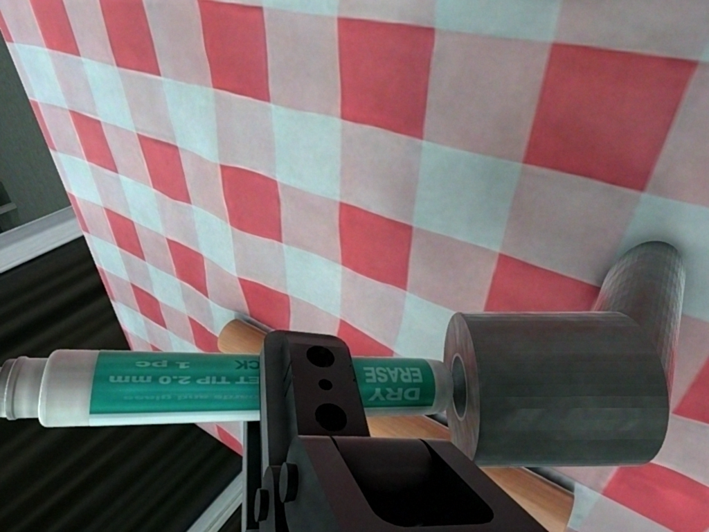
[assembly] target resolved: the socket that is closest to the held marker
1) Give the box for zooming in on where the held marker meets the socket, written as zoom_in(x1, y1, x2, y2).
zoom_in(340, 320, 510, 490)
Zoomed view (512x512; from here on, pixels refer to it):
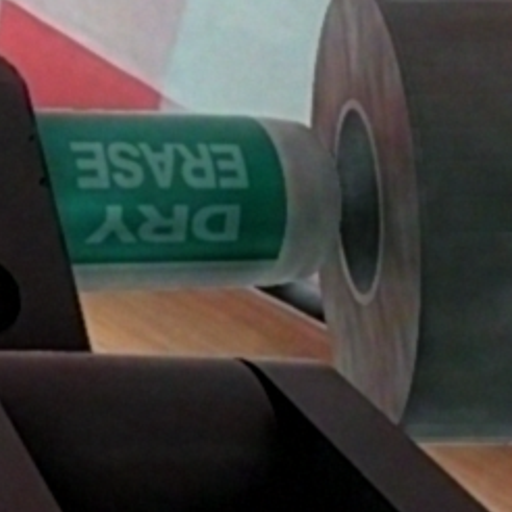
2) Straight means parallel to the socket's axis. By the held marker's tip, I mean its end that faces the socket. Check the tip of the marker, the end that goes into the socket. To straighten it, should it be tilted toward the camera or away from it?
Toward the camera
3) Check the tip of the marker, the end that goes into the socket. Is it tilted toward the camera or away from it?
Away from it
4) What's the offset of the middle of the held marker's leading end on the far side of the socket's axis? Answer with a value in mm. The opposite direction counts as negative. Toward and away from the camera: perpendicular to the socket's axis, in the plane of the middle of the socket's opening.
4.6
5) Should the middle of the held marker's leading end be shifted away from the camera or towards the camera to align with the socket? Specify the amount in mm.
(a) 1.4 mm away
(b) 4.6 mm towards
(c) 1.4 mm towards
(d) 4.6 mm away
b
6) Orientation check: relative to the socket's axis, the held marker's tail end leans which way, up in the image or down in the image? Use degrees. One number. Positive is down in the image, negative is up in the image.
0
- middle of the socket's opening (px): (356, 200)
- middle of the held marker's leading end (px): (301, 198)
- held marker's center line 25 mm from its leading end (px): (73, 199)
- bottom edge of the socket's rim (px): (362, 295)
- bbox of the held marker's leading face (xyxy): [259, 119, 347, 280]
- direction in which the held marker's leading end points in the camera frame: [0.92, 0.10, 0.39]
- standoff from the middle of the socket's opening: 4.4 mm
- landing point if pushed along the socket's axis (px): (345, 198)
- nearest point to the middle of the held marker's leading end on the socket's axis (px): (310, 200)
